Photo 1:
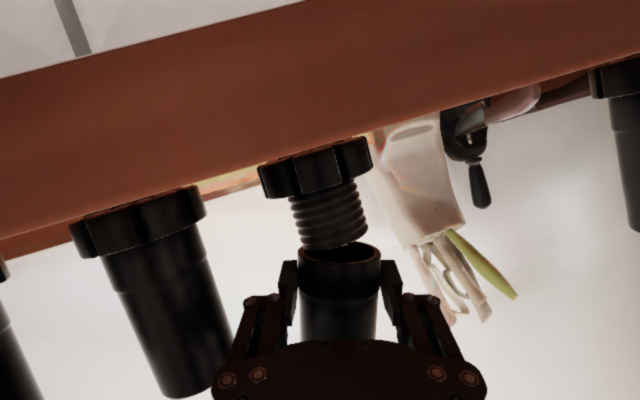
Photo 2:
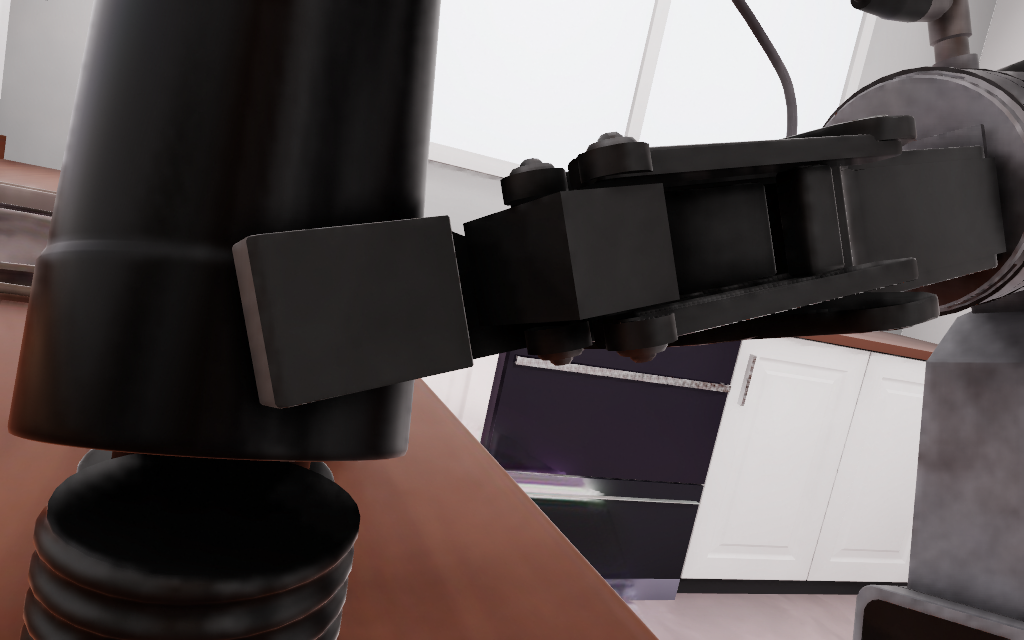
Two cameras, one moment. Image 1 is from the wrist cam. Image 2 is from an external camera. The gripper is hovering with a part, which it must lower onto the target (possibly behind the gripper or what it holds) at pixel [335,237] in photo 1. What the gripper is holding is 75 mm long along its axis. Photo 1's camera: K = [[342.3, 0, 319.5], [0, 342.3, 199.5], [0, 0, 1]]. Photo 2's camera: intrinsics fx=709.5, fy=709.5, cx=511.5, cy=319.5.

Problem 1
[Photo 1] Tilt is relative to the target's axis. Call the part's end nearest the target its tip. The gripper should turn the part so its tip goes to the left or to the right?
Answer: So the tip goes to the left.
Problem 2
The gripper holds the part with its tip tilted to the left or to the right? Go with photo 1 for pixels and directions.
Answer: The tip is tilted to the right.
